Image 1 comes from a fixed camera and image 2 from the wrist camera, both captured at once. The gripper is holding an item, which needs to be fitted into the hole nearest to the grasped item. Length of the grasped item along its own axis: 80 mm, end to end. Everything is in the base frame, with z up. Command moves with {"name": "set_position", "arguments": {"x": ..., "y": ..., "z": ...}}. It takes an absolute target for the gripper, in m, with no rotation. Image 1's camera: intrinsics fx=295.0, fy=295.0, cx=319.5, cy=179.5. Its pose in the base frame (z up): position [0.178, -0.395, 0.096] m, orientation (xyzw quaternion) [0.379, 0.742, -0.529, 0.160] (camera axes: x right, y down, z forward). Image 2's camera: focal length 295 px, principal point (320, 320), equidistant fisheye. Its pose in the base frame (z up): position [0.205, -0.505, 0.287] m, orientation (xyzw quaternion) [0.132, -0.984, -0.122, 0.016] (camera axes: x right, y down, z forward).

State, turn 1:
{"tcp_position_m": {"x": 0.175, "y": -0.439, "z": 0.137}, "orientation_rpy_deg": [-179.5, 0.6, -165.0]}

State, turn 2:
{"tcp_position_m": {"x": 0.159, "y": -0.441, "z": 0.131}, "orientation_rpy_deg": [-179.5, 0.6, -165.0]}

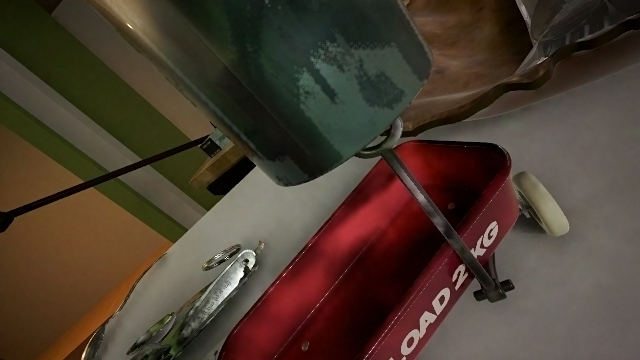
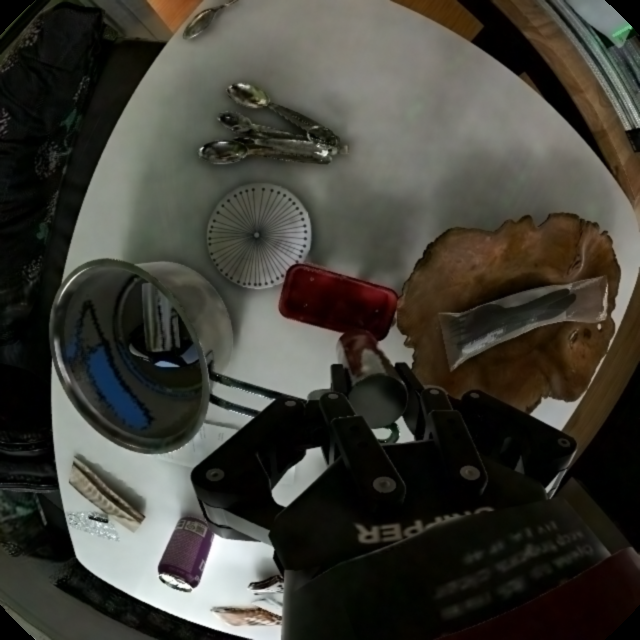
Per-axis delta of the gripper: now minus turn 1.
{"x": -0.016, "y": -0.002, "z": -0.006}
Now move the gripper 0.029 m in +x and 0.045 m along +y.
{"name": "set_position", "arguments": {"x": 0.188, "y": -0.396, "z": 0.131}}
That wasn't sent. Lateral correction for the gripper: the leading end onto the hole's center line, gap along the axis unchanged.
{"name": "set_position", "arguments": {"x": 0.177, "y": -0.464, "z": 0.131}}
